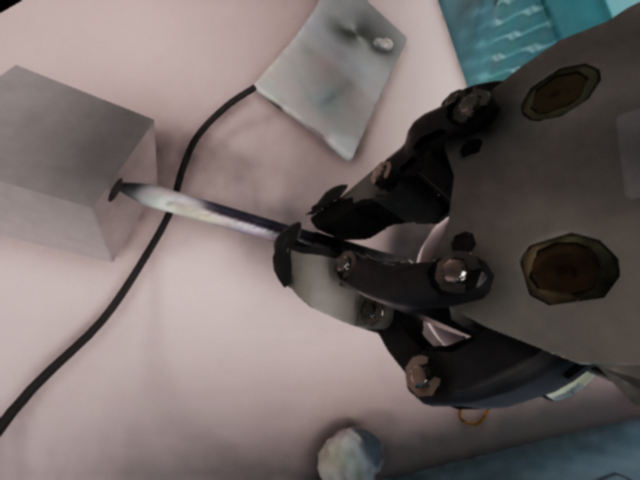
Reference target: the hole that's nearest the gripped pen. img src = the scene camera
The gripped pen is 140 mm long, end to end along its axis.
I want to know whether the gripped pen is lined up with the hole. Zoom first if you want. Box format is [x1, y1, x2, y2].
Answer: [90, 140, 210, 260]
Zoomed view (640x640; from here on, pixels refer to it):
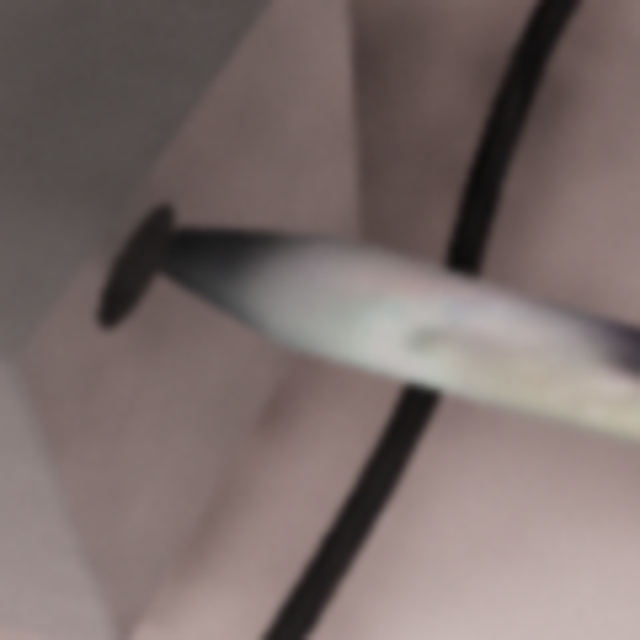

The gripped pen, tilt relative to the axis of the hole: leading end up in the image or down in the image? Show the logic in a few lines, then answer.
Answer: Leading end at [174, 250]
30 mm back along its center line: [567, 363]
If it were straight, that would be at [570, 376]
The difference has a component of 11.0 px up in the image
At about 11.95 px/mm, that's 11.0 / 11.95 = 0.9 mm
Its back end leans asin(0.9 / 30) = 2° that way, so its leading end points down in the image
Final answer: down

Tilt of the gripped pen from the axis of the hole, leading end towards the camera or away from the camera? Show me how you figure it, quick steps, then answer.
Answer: If it were straight, the gripped pen would be seen about 71° from end-on
It's seen about 66° from end-on
Its back end leans 71 - 66 = 5° towards the camera, so its leading end points away from the camera
Final answer: away

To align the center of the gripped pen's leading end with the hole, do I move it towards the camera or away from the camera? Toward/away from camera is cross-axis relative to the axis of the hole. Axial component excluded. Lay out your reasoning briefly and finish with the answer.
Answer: Leading end at [174, 250], hole at [137, 266]
Gap along the axis ≈ 1.0 mm
Pushed straight in, it lands at [159, 245]
Its miss has a component of 14.0 px away from the camera
Scale that way ≈ 5.25 px/mm
Offset = 14.0 / 5.25 = 2.7 mm
Final answer: towards

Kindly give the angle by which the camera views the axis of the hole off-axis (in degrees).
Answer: 71°
